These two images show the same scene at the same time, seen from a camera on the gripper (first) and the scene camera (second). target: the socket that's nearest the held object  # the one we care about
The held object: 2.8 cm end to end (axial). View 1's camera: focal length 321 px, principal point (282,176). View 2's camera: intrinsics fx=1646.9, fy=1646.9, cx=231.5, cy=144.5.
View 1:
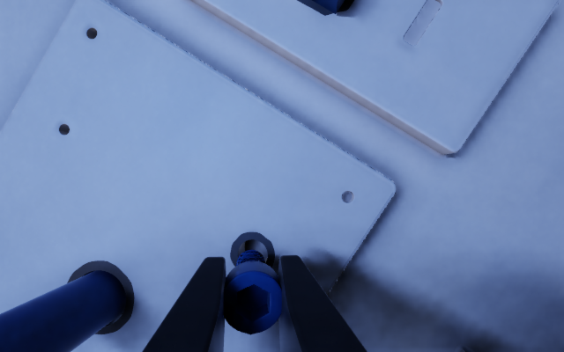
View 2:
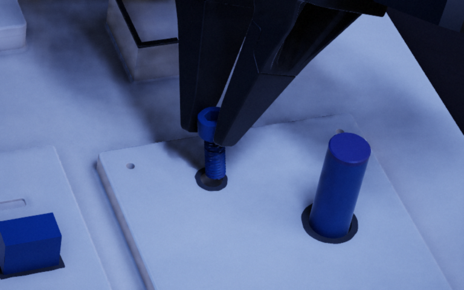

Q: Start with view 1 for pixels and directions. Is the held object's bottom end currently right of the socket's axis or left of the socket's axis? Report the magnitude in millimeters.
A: 0 mm
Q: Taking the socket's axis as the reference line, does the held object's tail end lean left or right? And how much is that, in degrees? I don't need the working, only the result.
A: right, 11°
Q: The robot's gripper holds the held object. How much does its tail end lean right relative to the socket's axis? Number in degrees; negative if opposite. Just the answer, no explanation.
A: +11
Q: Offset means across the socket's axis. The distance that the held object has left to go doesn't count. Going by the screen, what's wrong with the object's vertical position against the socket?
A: It's low
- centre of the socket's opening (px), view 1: (252,254)
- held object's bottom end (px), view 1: (250,263)
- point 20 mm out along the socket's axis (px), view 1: (236,277)
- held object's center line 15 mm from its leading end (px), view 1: (251,280)
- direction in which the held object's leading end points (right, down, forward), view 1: [-0.11, -0.01, 0.99]
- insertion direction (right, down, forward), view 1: [0.09, -0.01, 1.00]
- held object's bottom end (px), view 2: (215,173)
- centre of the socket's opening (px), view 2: (211,178)
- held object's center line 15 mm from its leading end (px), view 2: (214,143)
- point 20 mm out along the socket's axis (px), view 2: (218,142)
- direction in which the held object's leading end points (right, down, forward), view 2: [0.02, 0.79, 0.62]
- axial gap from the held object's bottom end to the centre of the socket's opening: 1 mm
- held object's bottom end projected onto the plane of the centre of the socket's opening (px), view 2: (215,176)
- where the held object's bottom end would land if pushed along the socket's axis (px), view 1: (251,261)
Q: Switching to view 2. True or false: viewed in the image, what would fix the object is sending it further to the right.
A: False
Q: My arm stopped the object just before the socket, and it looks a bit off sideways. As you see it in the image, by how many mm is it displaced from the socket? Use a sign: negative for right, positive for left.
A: -1 mm
